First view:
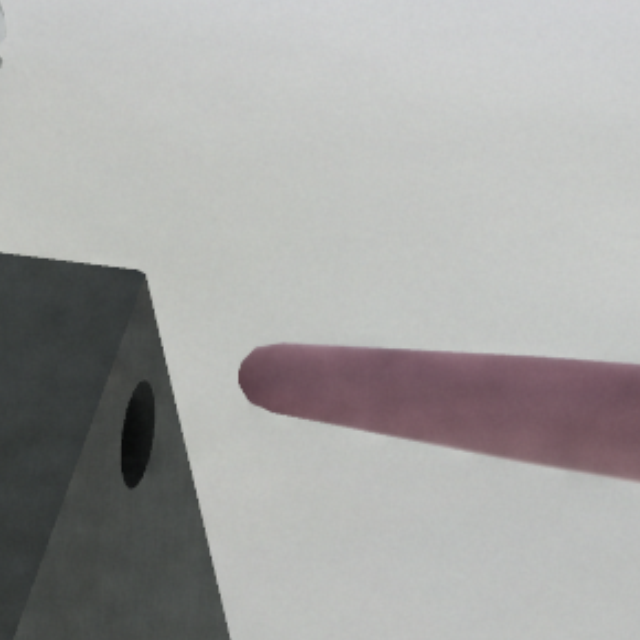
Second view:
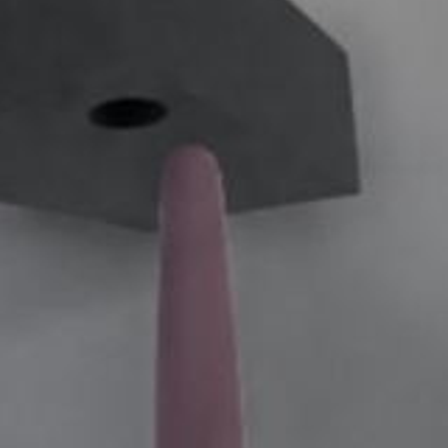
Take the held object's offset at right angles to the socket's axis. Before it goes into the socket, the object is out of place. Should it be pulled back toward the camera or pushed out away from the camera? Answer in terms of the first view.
Pulled back
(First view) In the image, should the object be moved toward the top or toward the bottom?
Bottom
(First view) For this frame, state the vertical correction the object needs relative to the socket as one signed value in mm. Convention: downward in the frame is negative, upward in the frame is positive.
-6.0 mm
